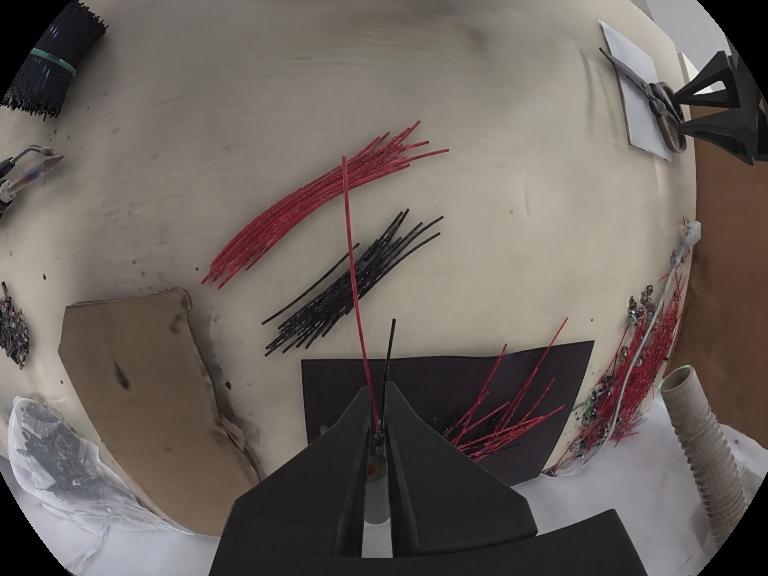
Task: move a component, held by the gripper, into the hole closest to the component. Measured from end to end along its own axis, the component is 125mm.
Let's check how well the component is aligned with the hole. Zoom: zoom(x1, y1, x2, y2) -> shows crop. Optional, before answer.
zoom(330, 400, 430, 500)
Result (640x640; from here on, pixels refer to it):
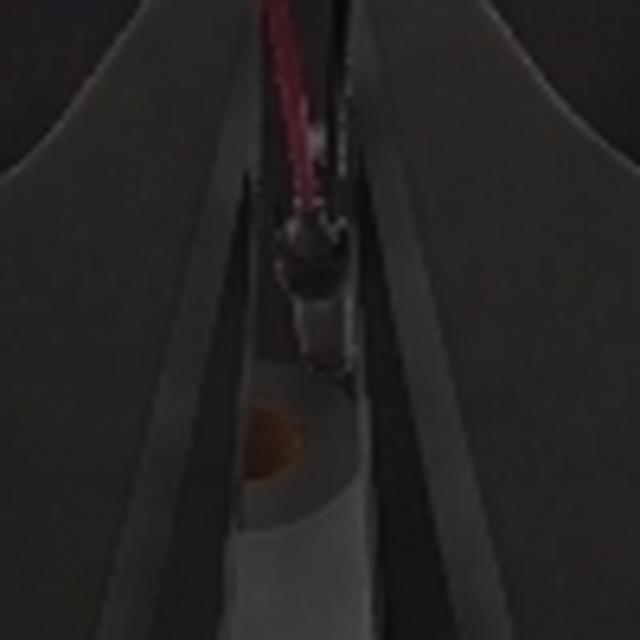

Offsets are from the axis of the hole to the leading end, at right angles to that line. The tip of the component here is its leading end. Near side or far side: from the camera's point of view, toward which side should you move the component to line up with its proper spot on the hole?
Near side

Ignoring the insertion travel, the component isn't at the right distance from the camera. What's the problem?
It's too far from the camera.

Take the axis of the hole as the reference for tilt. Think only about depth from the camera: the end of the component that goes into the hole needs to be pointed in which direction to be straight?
Toward the camera

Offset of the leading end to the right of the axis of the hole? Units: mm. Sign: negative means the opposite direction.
6.7

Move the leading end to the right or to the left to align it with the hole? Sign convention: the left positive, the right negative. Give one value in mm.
6.7

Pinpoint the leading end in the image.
x=330, y=363

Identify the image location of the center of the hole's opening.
x=247, y=443

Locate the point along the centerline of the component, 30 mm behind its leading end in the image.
x=297, y=90

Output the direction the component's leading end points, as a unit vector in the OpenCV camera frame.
[0.07, 0.93, 0.35]

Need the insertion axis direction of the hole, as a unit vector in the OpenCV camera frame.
[0.07, 0.96, 0.26]

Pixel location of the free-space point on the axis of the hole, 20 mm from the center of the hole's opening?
x=217, y=254

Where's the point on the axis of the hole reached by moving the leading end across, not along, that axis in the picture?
x=247, y=439

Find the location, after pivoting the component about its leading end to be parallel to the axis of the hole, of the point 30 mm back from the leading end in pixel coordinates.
x=296, y=60

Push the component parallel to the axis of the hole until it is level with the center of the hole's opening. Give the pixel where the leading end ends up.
x=331, y=367

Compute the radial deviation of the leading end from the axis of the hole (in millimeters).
9.4 mm
